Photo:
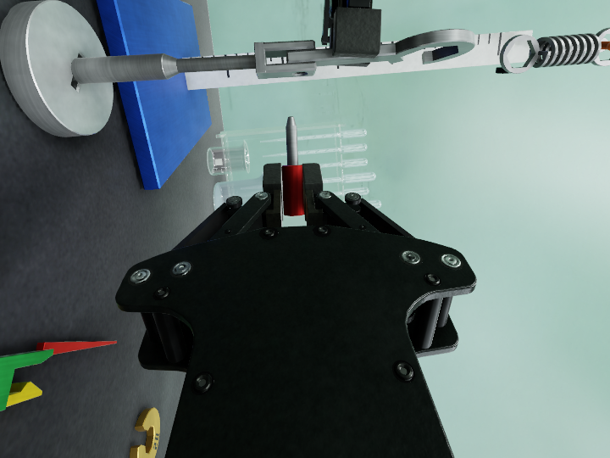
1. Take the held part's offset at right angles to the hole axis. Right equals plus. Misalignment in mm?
-5.3 mm

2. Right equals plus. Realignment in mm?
5.3 mm
